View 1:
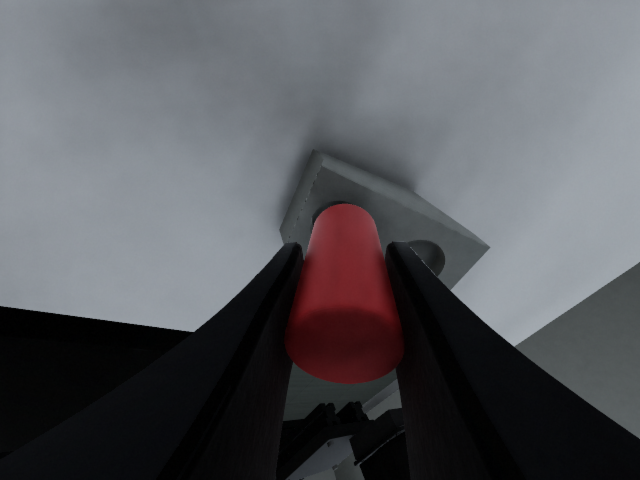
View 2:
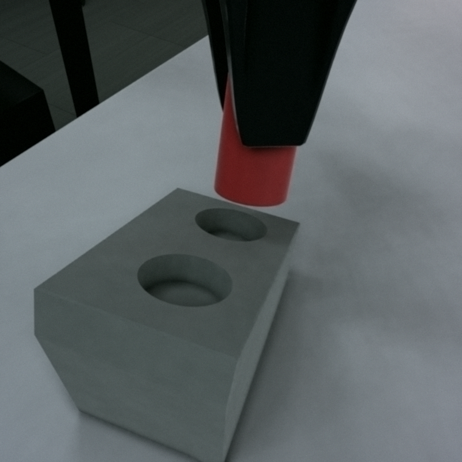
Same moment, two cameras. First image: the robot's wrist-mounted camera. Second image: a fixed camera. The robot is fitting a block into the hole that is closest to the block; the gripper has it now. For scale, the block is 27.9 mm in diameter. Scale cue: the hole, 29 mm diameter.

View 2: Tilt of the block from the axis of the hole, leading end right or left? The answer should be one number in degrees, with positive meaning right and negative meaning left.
2.6
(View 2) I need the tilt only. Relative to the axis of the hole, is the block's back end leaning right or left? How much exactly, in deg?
left, 2.6 degrees
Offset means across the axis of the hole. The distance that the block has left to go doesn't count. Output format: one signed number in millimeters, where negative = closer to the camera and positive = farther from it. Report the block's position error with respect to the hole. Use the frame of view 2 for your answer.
-1.6
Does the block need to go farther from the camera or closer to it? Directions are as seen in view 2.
Farther from the camera, by 1.6 mm.
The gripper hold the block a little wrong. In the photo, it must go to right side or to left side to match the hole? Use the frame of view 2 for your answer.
Left side
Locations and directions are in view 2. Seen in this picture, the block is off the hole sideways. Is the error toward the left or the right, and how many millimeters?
Toward the right, 4.8 mm
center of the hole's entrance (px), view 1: (338, 228)
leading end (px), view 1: (344, 232)
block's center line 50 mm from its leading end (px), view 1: (343, 321)
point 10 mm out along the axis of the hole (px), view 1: (338, 236)
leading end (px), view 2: (250, 193)
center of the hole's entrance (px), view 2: (231, 223)
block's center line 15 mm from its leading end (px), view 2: (256, 154)
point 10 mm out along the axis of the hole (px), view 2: (236, 200)
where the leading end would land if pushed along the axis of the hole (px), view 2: (243, 227)
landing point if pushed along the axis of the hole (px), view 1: (343, 220)
